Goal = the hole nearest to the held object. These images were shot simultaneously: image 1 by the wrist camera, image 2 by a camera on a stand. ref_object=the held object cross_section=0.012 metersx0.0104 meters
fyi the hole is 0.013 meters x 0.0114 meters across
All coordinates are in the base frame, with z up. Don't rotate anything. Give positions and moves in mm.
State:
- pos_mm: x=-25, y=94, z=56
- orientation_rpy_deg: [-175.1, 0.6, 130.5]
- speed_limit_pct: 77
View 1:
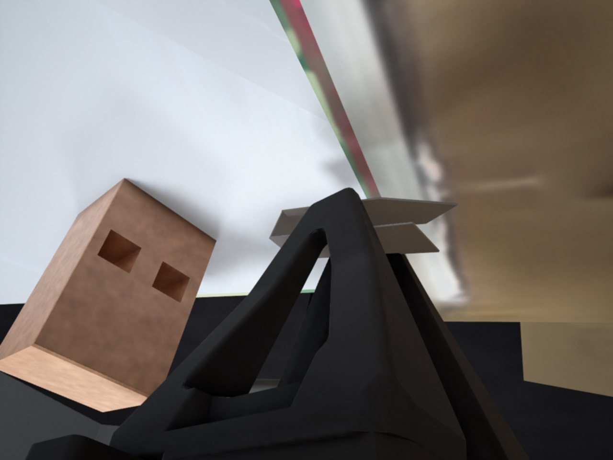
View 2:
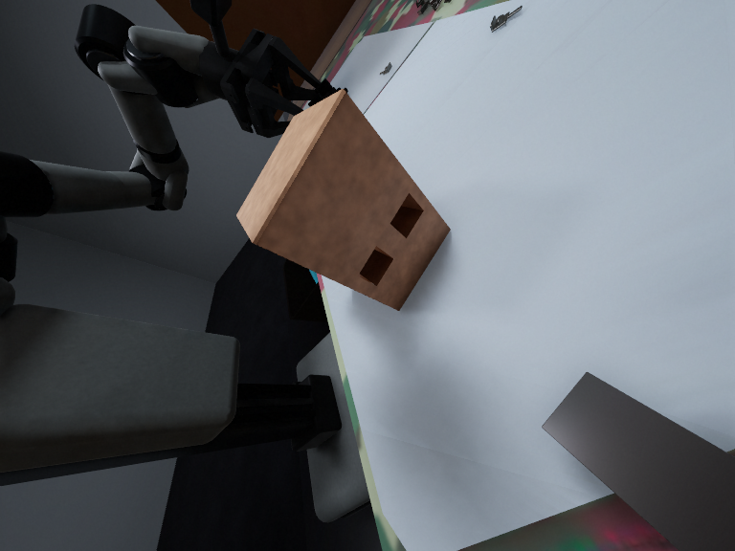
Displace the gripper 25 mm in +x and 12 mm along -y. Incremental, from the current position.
x=25, y=-12, z=0

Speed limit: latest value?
77%
